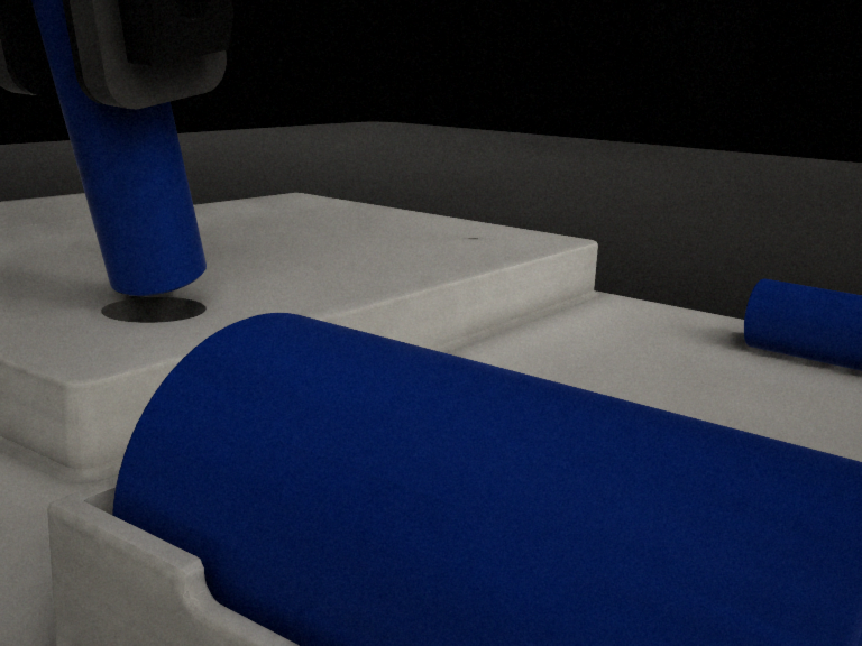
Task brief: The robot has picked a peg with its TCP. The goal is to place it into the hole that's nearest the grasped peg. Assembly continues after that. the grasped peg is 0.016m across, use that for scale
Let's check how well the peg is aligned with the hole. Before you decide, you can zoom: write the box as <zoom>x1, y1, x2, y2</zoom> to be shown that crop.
<zoom>10, 10, 330, 330</zoom>
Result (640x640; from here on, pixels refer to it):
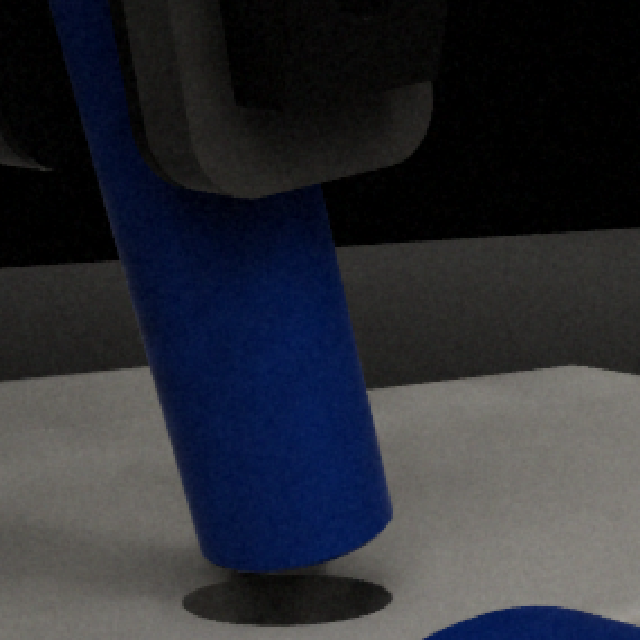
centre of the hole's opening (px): [288, 597]
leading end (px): [298, 533]
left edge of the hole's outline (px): [182, 600]
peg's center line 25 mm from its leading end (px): [226, 244]
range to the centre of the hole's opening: 17.1 cm
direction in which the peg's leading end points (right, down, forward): [0.10, 0.88, 0.46]
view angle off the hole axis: 75°
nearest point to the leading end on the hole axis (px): [286, 536]
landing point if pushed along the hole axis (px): [300, 593]

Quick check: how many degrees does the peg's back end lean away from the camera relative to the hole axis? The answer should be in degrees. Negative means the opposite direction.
-10

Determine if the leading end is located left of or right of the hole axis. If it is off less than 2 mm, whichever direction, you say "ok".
ok

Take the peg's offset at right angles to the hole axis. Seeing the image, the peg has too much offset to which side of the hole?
The right

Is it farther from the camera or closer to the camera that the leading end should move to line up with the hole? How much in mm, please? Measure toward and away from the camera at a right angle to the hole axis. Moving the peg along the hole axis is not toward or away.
closer, 1.2 mm
